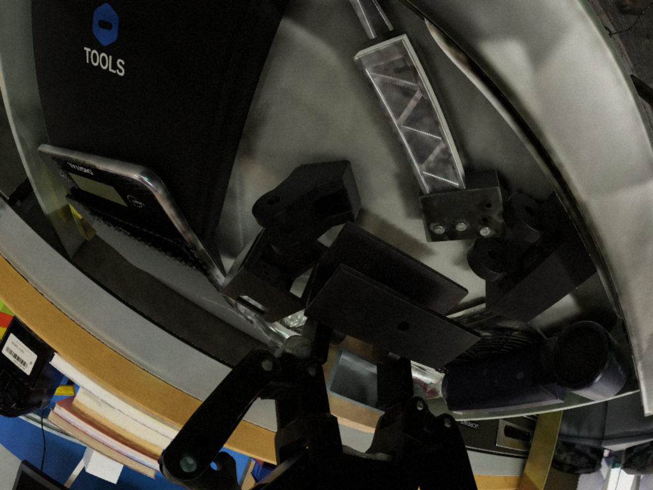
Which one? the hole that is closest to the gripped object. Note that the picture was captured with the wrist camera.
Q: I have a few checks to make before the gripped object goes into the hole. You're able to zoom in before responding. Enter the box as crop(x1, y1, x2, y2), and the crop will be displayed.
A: crop(250, 250, 470, 470)
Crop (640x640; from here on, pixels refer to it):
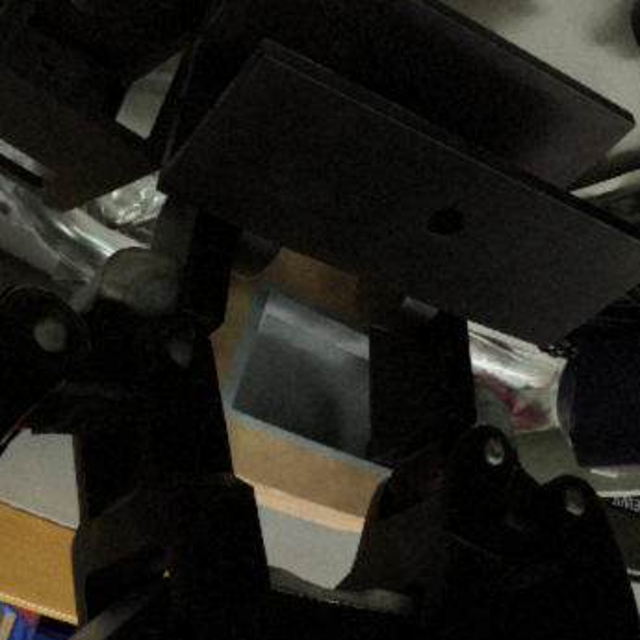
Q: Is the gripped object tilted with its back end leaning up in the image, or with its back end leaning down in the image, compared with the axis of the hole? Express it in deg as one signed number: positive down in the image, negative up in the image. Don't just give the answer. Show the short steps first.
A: Leading end at x=297, y=275
50 mm back along its center line: x=467, y=122
If it were straight, that would be at x=492, y=219
The difference has a component of 102.9 px up in the image
At about 6.54 px/mm, that's 102.9 / 6.54 = 15.7 mm
Its back end leans asin(15.7 / 50) = 18° that way, so its leading end points down in the image
=> -18
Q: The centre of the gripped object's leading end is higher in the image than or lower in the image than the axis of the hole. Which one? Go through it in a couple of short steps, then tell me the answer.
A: Leading end at x=297, y=275, hole at x=337, y=386
Gap along the axis ≈ 9.0 mm
Pushed straight in, it lands at x=270, y=282
Its miss has a component of 113.2 px up in the image
Scale that way ≈ 4.89 px/mm
Offset = 113.2 / 4.89 = 23.1 mm
=> higher
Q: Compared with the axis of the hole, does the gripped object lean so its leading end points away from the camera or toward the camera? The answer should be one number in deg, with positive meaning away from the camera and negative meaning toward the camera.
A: -3
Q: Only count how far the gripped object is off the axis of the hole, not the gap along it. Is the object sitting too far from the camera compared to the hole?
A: No
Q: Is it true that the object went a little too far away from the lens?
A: No
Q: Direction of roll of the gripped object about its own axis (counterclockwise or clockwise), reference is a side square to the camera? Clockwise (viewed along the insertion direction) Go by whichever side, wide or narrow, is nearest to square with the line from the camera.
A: counterclockwise
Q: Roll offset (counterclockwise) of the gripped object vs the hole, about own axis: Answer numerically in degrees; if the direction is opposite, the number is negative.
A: 1
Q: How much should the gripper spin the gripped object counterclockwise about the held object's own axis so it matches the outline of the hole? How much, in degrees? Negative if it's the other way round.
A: -1
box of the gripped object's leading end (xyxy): [199, 214, 384, 323]
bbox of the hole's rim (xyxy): [231, 288, 426, 474]
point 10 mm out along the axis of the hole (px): x=369, y=383
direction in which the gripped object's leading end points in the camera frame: [-0.47, 0.67, 0.57]
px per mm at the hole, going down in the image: 4.8
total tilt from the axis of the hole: 19°
